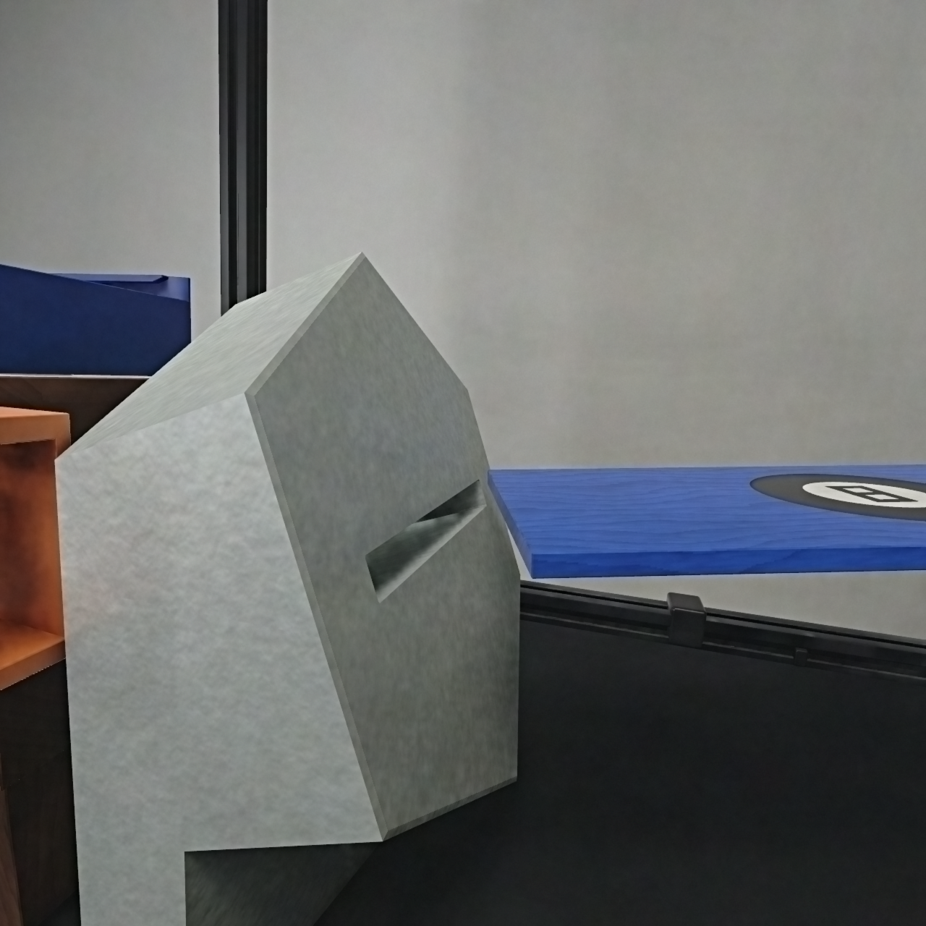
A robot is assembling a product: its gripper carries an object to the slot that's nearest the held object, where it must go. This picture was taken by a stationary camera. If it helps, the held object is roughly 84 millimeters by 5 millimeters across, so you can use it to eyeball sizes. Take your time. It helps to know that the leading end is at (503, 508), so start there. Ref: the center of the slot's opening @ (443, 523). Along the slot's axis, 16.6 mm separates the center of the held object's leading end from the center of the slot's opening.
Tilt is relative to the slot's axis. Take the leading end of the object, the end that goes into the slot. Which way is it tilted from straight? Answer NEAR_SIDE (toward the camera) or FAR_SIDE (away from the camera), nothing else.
NEAR_SIDE

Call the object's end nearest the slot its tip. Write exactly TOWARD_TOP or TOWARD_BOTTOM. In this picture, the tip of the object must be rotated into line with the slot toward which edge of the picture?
TOWARD_BOTTOM

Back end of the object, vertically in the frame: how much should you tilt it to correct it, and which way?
12°, up

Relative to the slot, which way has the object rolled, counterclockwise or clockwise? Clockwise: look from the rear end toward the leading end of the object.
counterclockwise

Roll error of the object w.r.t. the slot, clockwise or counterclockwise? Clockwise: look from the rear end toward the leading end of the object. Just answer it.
counterclockwise

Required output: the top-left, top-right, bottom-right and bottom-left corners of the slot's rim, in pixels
(364, 555), (479, 479), (486, 505), (379, 604)

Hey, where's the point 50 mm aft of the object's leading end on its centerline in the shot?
(694, 505)

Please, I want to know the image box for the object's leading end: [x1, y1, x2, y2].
[487, 469, 531, 579]

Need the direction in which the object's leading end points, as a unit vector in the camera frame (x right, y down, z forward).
[-1.00, 0.01, -0.05]

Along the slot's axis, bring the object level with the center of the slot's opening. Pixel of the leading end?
(443, 522)

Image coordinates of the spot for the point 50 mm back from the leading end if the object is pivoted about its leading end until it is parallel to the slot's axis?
(710, 459)
